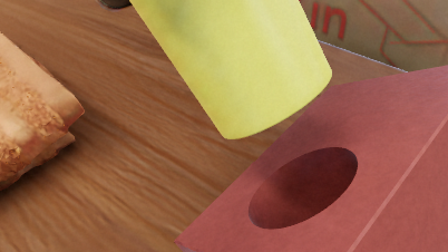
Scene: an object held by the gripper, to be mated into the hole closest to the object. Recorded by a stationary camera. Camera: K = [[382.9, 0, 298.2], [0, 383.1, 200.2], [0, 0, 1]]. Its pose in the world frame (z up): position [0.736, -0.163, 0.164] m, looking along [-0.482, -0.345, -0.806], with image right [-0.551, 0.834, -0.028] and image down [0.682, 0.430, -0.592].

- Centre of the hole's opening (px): (300, 184)
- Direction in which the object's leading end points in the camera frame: [0.47, 0.74, 0.49]
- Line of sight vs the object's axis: 75°
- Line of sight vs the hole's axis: 62°
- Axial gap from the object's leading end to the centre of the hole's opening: 20.3 mm
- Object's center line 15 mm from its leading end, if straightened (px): (241, 42)
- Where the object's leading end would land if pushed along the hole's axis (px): (313, 168)
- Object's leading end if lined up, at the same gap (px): (259, 118)
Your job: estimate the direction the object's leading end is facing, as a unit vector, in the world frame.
[0.01, 0.54, -0.84]
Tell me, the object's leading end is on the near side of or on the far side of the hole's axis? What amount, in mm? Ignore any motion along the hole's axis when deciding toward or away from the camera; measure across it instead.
3.8 mm to the far side
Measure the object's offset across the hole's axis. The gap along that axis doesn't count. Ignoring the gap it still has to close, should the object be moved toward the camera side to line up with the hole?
Yes
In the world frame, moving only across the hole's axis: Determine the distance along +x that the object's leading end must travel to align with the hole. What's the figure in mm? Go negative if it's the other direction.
6.3
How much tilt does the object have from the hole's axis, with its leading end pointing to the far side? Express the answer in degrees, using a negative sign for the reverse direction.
-1
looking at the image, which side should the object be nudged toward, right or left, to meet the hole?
left
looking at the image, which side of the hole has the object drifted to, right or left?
right
